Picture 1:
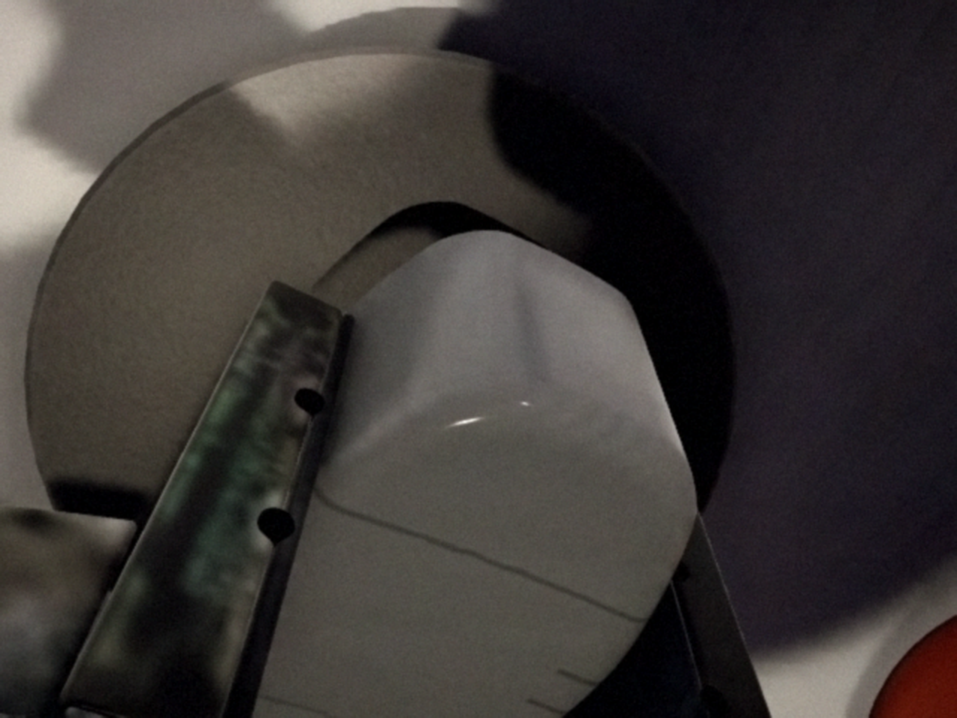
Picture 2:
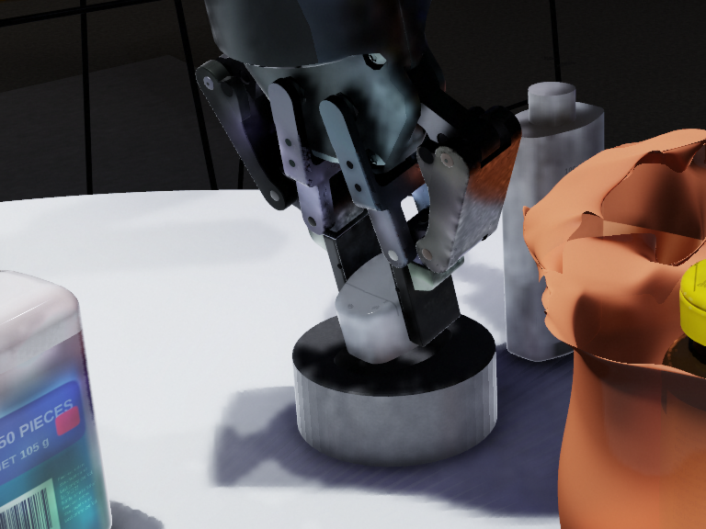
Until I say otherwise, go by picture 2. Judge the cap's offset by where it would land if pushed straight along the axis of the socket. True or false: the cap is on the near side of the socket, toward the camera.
False
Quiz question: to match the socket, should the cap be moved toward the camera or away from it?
Toward it
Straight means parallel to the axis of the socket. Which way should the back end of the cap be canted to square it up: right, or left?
It should be canted right.
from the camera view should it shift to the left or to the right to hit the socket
to the left
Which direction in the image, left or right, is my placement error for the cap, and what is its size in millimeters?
Right, 3.5 mm
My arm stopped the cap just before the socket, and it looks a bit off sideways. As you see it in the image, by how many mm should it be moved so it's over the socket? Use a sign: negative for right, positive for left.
+3.5 mm
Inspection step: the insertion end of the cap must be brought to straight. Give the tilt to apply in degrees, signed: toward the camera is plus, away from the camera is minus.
13°
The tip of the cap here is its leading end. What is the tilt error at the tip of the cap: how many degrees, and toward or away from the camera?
13° away from the camera
